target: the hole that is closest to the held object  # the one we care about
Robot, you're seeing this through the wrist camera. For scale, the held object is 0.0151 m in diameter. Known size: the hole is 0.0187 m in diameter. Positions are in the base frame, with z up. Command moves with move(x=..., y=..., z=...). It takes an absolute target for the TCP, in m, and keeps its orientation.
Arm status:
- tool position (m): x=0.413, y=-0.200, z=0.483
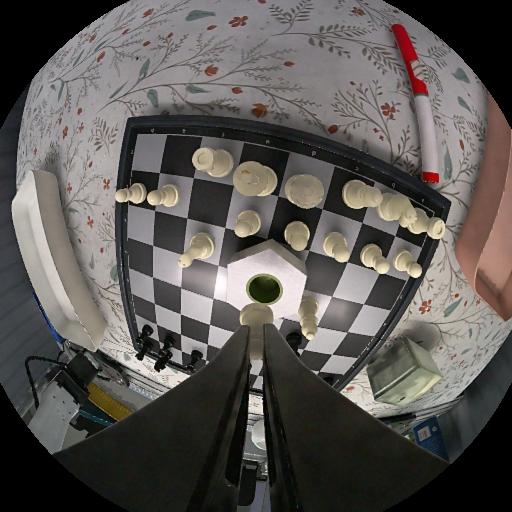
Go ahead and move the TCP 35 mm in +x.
move(x=0.448, y=-0.200, z=0.483)
